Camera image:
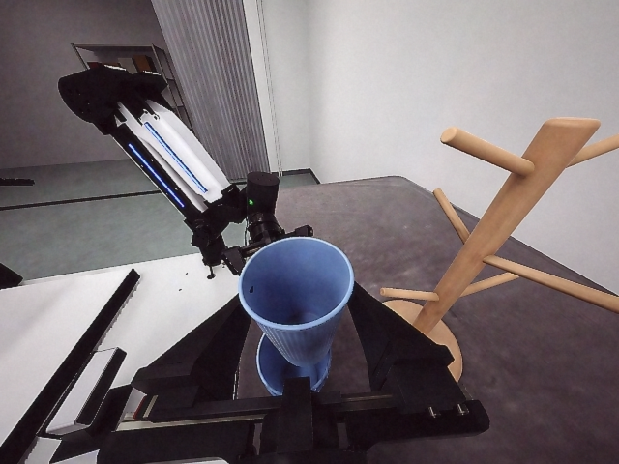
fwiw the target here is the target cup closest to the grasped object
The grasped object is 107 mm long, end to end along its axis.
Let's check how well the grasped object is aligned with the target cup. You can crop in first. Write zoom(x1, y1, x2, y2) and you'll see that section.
zoom(210, 230, 400, 420)
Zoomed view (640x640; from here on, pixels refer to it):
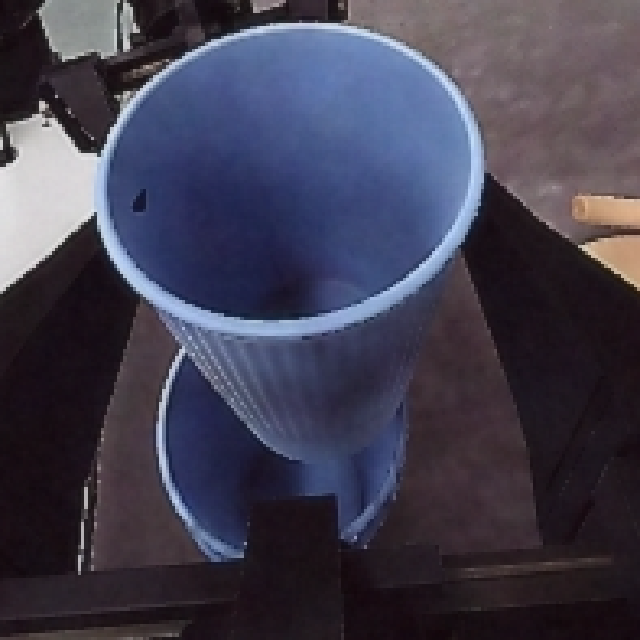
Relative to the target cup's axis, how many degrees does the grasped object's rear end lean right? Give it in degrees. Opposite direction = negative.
-0.9
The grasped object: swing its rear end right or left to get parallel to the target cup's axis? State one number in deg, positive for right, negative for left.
0.9
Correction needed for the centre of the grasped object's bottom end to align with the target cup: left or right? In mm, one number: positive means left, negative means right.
13.3
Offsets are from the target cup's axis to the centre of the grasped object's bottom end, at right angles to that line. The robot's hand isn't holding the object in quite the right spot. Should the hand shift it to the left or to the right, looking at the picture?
It should shift it to the left.
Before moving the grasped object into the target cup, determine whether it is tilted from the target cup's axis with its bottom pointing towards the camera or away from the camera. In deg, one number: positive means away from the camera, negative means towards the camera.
-0.5
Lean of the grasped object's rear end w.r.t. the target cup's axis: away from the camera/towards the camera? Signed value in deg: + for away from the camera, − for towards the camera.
0.5
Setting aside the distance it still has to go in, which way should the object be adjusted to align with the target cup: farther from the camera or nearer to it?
Nearer
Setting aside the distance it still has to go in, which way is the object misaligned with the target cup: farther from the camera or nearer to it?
Farther
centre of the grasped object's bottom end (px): (320, 360)
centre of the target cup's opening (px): (284, 399)
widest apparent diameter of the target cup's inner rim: 270 px
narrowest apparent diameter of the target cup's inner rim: 232 px
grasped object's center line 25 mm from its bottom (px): (315, 323)
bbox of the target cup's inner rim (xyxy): [165, 287, 399, 555]
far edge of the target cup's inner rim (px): (270, 287)
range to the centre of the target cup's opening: 23.9 cm
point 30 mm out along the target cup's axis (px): (276, 359)
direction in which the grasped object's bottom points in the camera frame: [0.05, 0.80, 0.60]
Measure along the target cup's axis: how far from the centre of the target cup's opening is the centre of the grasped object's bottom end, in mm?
Can't tell exactly from this far: about 0 to 23 mm. A closer look would settle it.
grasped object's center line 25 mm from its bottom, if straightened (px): (316, 323)
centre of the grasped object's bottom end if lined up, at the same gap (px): (280, 380)
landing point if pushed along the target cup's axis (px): (321, 379)
